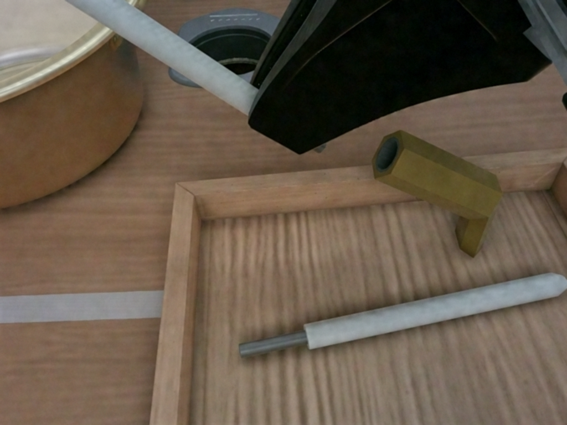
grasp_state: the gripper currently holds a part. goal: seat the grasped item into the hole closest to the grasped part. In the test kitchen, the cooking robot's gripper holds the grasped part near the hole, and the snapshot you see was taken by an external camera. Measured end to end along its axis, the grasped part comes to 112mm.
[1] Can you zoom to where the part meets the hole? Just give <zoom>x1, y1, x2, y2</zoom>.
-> <zoom>270, 90, 410, 230</zoom>
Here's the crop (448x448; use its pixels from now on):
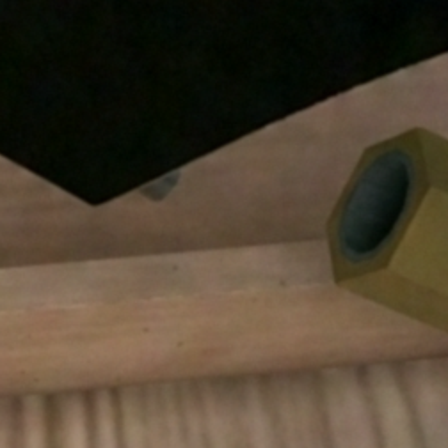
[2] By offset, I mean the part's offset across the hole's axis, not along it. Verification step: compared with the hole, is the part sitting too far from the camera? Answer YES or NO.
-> YES
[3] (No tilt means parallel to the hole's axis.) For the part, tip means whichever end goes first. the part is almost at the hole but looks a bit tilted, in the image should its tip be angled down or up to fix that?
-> its tip should be angled up.
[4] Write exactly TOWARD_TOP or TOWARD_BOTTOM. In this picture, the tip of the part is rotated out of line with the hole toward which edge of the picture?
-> TOWARD_BOTTOM
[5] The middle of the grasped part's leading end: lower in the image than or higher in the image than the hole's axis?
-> Lower
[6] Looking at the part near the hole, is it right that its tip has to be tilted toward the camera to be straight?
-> Yes
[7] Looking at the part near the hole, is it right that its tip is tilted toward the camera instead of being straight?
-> No
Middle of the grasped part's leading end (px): [166, 182]
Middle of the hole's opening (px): [375, 206]
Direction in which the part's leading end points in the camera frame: [0.78, 0.43, 0.45]
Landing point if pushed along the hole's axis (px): [312, 245]
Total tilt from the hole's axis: 10°
